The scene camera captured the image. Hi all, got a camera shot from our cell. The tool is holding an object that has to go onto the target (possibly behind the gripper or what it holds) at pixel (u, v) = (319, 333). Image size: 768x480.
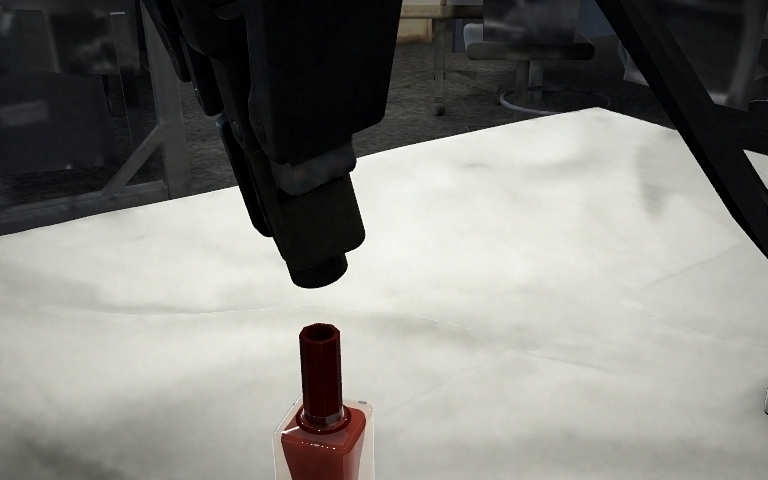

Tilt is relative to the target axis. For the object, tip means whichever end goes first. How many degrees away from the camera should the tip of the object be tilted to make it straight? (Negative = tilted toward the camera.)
-7°
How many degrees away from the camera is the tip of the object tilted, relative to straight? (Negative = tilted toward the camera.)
7°
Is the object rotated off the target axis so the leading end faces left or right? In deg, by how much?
12° right
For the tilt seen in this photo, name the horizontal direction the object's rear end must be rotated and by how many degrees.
Right, 12°
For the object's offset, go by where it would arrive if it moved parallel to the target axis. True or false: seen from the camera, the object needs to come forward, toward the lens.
False
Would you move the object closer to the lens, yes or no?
No
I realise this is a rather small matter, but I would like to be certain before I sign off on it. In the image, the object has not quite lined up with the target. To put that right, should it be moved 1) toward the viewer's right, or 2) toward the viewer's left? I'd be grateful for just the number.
2
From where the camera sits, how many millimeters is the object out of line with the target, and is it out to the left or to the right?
1.0 mm, to the right
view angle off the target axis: 59°
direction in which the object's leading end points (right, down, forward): [0.20, 0.82, 0.53]
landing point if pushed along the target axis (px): (323, 347)
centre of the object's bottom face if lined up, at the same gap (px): (315, 259)
